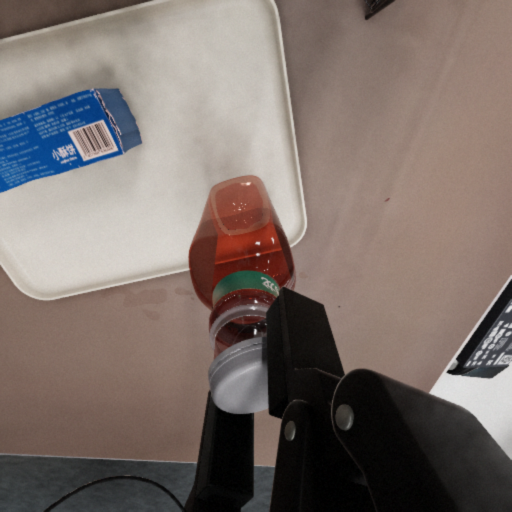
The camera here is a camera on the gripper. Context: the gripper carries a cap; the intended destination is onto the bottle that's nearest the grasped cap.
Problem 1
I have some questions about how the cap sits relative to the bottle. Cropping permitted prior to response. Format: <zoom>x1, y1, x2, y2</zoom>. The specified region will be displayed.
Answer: <zoom>170, 300, 310, 440</zoom>
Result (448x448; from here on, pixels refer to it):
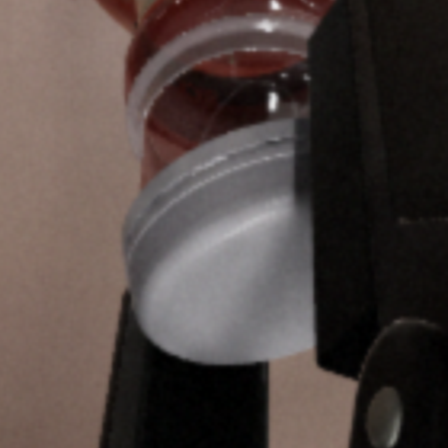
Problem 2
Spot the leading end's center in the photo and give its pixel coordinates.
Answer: (264, 211)
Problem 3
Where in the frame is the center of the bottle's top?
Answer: (259, 189)
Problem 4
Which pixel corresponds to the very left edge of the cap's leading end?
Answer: (121, 247)
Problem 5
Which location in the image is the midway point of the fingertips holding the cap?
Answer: (285, 154)
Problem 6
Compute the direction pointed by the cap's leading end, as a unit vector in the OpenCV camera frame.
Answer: [-0.25, -0.58, 0.77]
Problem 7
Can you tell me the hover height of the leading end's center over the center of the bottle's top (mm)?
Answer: 7 mm
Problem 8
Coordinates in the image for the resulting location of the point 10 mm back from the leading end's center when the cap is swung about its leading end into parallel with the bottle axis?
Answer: (269, 271)
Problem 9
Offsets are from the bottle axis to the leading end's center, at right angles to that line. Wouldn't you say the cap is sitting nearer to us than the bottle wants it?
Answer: Yes
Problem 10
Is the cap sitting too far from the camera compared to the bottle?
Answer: No
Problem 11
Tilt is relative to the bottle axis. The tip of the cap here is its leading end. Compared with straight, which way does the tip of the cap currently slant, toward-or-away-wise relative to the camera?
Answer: Toward the camera
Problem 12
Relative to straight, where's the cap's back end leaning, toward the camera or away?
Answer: It's leaning away from the camera.
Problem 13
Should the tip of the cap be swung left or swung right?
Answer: It should be swung right.
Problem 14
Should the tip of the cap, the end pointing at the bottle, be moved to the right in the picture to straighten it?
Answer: Yes
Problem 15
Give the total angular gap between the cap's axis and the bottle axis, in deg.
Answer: 14°
